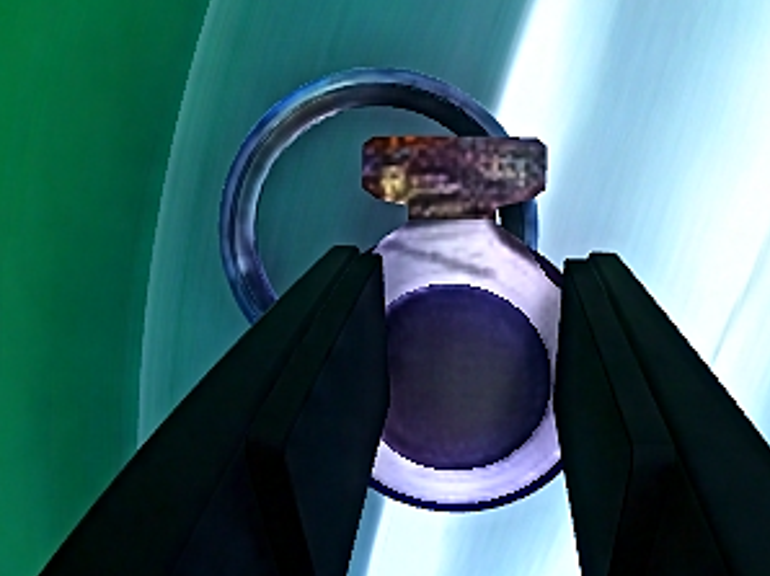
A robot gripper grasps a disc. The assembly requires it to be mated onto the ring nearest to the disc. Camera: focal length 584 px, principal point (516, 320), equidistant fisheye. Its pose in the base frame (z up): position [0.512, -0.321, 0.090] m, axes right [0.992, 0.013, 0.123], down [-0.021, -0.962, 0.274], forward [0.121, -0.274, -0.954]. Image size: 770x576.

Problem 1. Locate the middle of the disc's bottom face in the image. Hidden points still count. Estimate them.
(452, 330)
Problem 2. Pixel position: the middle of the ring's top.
(372, 235)
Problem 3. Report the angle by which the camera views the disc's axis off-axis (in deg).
15 deg
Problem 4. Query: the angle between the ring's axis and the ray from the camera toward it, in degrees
10 deg
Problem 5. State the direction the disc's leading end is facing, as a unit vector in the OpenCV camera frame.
[-0.05, -0.24, 0.97]
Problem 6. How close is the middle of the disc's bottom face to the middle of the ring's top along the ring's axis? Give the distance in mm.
Can't tell exactly when looking along the axis: roughly 3 to 14 mm. A side view would help.
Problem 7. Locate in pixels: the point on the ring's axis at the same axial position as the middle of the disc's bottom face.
(367, 240)
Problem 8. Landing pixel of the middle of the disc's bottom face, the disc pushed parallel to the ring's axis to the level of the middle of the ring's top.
(451, 320)
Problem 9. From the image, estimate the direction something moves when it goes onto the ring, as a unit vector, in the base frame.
[0.00, 0.00, -1.00]
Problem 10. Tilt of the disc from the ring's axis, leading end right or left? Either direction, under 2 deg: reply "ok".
Right
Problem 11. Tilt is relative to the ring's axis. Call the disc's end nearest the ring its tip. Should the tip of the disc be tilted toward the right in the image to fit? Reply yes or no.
no
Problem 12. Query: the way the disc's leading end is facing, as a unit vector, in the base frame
[0.08, -0.04, -1.00]
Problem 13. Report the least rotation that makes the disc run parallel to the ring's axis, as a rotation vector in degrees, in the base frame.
[2, 4, 0]
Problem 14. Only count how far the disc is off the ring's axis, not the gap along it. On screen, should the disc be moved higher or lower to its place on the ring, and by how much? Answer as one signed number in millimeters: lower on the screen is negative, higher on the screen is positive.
+13.3 mm
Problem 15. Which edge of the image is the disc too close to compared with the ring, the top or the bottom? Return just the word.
bottom
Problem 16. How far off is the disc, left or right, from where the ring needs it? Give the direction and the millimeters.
11.4 mm right
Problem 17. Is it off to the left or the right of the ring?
right
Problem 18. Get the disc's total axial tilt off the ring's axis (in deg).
5 deg
